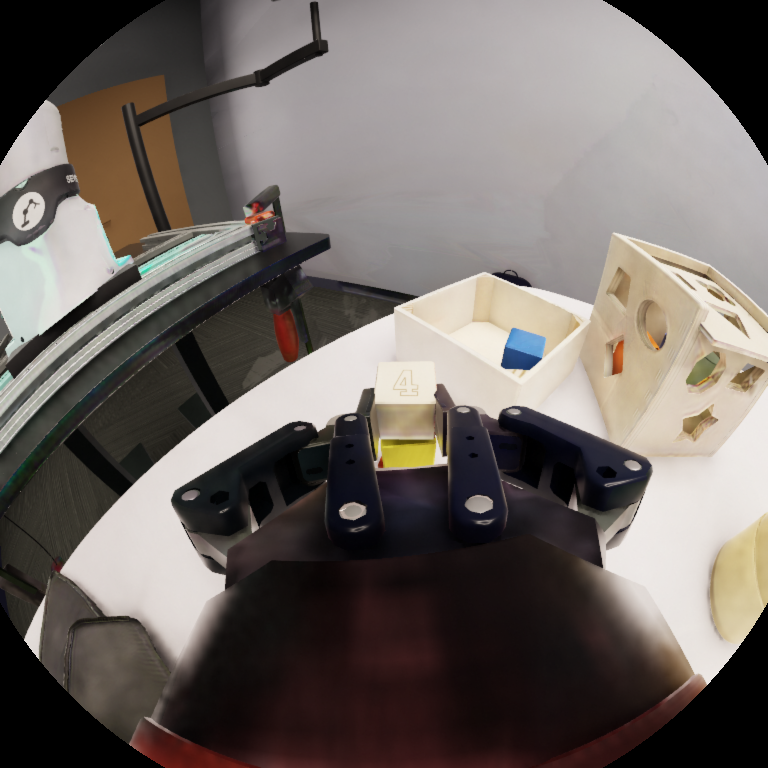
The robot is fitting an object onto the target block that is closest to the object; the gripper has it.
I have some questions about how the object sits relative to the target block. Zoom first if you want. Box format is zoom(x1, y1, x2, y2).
zoom(350, 360, 470, 480)
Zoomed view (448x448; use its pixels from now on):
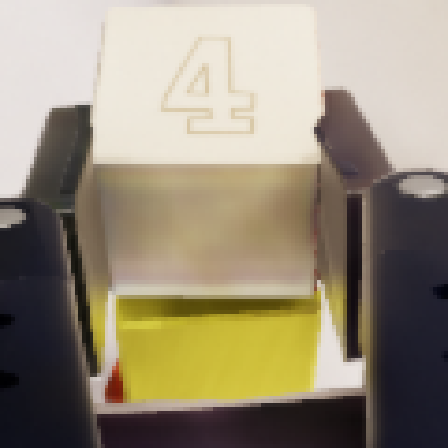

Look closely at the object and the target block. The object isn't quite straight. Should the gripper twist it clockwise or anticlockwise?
anticlockwise

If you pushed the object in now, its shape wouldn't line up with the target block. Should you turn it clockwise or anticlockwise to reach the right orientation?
Turn it anticlockwise.

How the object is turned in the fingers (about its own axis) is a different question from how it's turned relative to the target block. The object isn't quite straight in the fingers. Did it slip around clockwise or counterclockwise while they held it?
It slipped around clockwise, 5 degrees.

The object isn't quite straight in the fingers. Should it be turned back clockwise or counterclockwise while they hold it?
It should be turned back counterclockwise, 5 degrees.

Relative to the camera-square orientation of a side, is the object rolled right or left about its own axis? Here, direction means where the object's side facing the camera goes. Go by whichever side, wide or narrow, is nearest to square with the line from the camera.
left

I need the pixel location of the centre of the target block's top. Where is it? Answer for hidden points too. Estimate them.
(211,237)

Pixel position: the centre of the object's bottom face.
(214,217)

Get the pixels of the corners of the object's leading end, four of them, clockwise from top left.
(122,145), (310,143), (318,299), (106,299)

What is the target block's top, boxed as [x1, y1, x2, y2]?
[109, 156, 325, 327]

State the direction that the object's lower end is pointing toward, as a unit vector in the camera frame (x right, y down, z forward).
[0.09, 0.72, 0.69]

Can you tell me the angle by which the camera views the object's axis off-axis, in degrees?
40°
